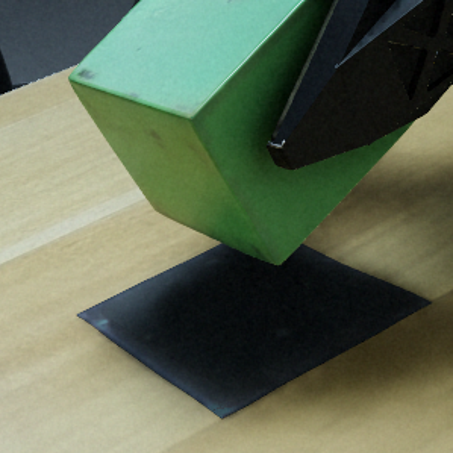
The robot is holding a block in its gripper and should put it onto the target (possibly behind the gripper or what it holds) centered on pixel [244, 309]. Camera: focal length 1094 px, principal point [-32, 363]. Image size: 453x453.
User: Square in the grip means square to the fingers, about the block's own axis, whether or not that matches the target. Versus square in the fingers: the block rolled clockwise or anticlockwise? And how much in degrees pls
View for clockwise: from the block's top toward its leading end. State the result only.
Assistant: 3° clockwise

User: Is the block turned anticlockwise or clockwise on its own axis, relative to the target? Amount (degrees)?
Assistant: 1° clockwise

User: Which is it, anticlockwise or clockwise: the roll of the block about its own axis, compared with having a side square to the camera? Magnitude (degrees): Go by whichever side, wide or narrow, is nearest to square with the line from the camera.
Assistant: 27° anticlockwise

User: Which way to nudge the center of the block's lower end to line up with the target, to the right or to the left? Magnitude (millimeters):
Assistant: 7.6 mm left

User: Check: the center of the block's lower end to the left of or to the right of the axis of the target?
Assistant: right

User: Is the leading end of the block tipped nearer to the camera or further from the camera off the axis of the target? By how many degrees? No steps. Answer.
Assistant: 15° further

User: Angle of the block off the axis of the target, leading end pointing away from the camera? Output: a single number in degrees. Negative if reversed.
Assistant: +15

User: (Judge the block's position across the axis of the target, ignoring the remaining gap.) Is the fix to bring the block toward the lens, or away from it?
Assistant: Toward the lens, 12.3 mm.

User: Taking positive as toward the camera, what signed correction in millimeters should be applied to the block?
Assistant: +12.3 mm

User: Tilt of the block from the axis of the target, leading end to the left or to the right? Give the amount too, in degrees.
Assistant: 21° right

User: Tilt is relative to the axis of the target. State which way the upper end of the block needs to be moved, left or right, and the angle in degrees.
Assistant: Right, 21 degrees

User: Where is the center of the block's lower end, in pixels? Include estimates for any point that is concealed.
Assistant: [278, 169]

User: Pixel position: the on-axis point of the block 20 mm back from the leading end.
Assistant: [238, 98]

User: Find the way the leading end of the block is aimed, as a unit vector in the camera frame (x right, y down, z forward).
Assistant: [0.56, 0.58, 0.60]

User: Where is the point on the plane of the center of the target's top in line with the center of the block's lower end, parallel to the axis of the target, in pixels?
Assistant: [280, 276]
